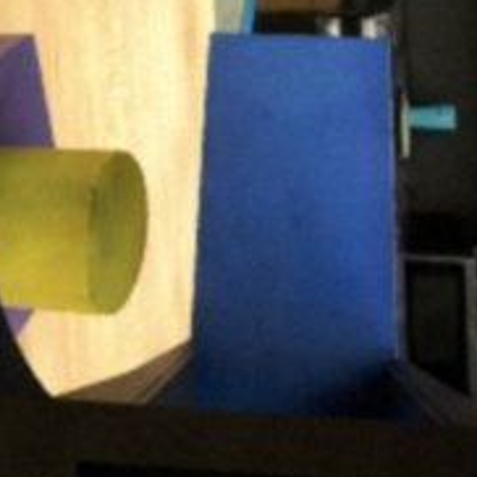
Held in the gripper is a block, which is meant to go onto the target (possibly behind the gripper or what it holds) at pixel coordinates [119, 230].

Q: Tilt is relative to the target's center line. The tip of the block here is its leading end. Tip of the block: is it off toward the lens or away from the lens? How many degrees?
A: Toward the lens, 12°
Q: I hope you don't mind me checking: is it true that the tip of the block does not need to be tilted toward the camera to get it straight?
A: Yes
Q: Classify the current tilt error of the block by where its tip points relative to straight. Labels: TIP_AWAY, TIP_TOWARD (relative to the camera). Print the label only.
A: TIP_TOWARD
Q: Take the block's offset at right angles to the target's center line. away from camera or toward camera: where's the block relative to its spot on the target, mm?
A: toward camera, 4 mm
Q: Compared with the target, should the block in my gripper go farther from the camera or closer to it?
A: It should go farther from the camera.
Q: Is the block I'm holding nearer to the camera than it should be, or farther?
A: It's nearer than it should be.
